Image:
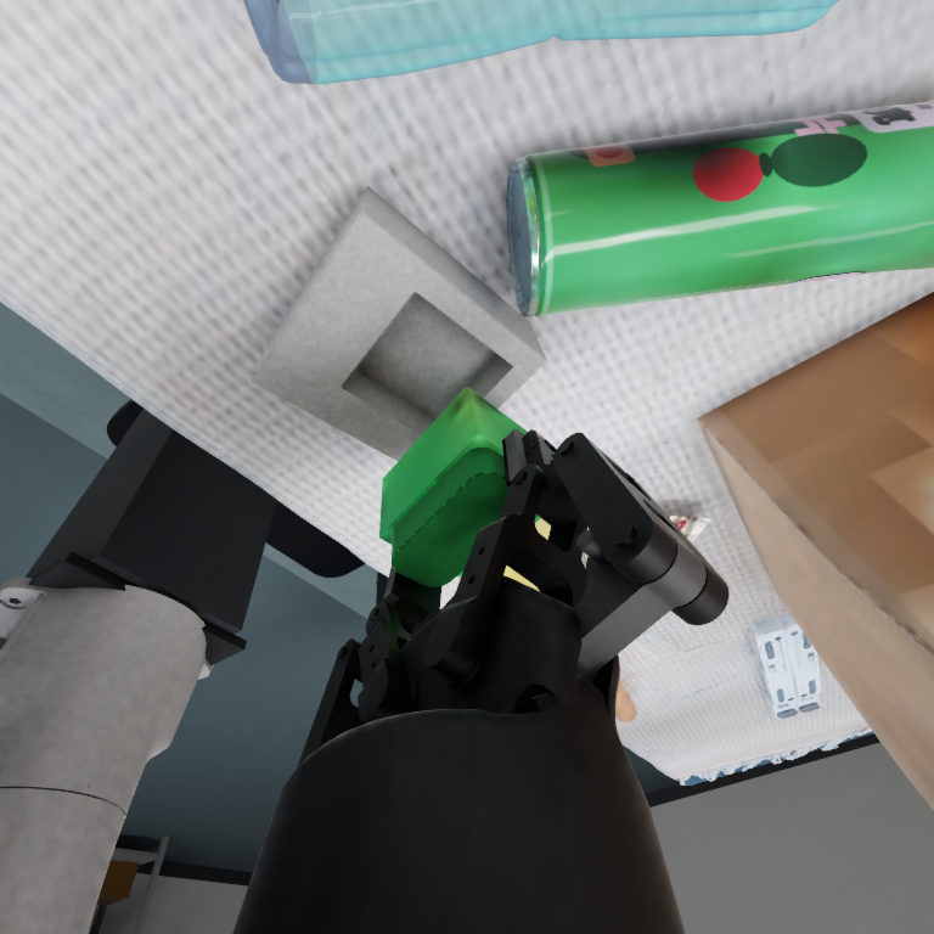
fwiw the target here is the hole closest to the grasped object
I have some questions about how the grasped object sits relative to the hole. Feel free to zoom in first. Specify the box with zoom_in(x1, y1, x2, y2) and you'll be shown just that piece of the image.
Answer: zoom_in(170, 240, 620, 690)
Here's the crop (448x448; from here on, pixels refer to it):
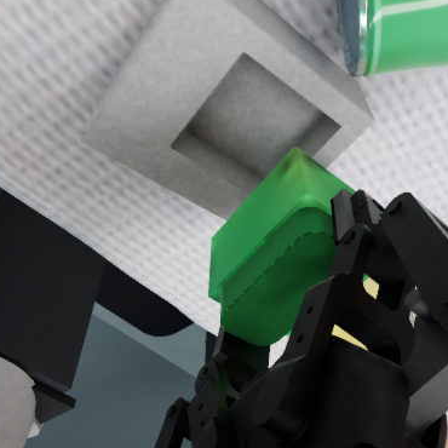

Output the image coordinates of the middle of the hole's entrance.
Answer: (256, 136)

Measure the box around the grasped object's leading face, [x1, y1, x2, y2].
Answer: [210, 145, 391, 295]

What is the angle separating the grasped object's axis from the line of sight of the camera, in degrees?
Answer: 36 degrees

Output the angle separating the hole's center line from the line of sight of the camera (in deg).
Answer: 30 degrees

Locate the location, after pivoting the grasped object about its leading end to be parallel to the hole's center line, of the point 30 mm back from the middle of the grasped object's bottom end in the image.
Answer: (308, 273)

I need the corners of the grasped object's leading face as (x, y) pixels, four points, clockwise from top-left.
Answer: (295, 145), (391, 217), (306, 295), (210, 239)

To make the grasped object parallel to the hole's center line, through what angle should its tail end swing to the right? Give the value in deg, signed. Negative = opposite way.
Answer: -1

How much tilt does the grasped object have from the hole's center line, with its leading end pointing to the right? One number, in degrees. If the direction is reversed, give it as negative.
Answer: -1

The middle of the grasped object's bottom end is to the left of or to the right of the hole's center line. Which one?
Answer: right

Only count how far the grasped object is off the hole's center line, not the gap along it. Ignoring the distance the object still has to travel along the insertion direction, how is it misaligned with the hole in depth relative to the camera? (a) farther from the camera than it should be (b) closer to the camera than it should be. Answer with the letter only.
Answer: a

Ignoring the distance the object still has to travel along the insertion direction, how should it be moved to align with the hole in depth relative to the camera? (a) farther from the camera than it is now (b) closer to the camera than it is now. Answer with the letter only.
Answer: b

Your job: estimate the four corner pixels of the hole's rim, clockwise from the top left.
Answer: (243, 51), (342, 126), (266, 204), (169, 147)

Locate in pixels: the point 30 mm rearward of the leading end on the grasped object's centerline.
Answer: (309, 268)

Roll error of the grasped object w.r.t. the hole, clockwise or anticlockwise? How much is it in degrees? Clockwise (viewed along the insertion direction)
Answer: clockwise, 1 degree

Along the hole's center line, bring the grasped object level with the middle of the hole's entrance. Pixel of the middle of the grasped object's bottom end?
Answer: (292, 174)

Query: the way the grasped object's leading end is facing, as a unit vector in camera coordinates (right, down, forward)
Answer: [-0.11, -0.57, 0.82]

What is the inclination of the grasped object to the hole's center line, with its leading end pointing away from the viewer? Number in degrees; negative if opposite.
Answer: 6

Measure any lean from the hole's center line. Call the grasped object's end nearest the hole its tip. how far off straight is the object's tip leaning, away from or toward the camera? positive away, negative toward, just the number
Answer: +6°

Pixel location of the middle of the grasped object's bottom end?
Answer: (301, 228)
